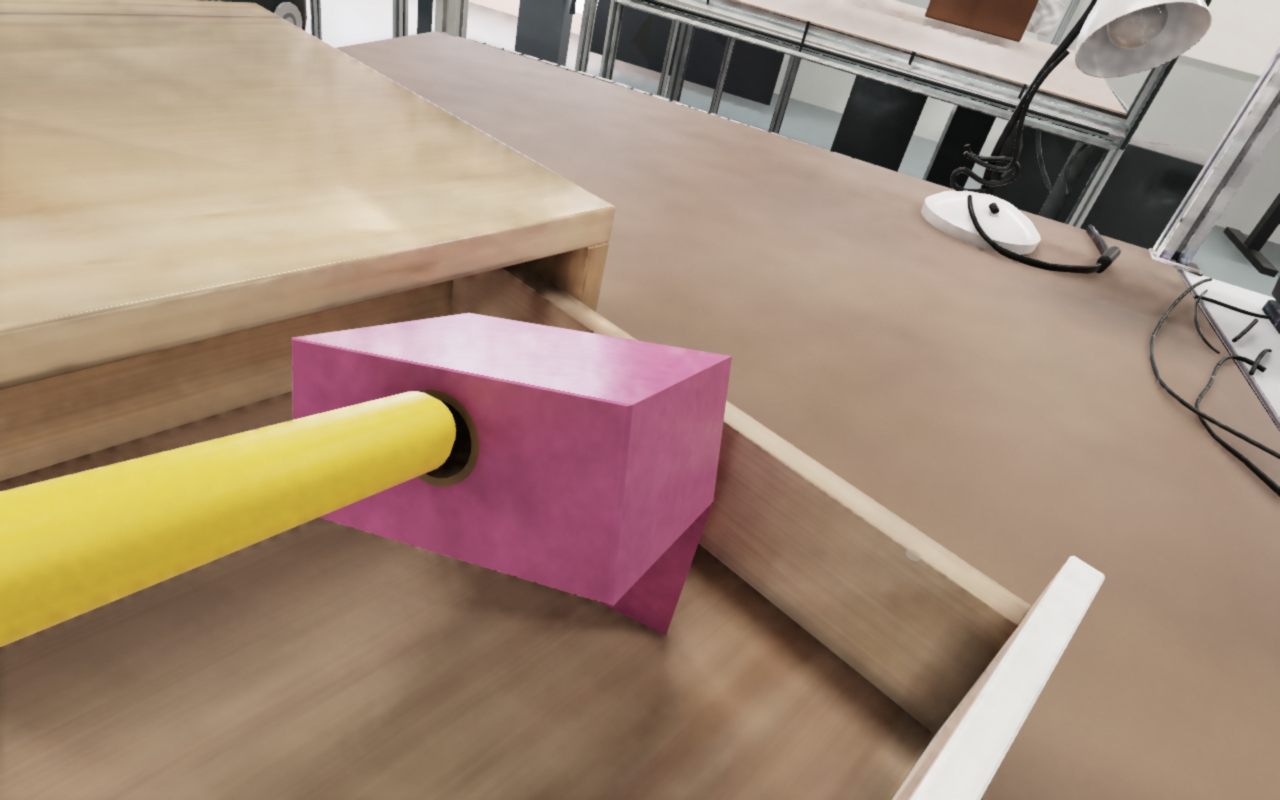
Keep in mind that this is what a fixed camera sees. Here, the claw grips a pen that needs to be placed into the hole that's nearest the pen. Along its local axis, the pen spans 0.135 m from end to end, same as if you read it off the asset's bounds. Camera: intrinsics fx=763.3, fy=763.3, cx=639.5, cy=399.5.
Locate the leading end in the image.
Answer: (429, 427)

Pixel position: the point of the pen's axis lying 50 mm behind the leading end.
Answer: (170, 512)

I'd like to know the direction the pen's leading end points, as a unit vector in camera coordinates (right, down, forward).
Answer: [0.37, -0.17, 0.91]

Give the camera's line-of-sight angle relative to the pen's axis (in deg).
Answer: 39 degrees

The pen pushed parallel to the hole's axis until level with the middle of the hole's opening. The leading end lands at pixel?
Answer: (442, 422)

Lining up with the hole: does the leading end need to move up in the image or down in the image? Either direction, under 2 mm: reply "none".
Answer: Down

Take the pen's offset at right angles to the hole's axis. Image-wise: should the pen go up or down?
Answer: Down

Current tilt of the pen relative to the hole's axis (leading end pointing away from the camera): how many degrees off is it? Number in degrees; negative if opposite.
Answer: 1

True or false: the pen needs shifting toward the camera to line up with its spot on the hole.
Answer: False

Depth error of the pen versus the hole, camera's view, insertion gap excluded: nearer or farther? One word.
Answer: nearer
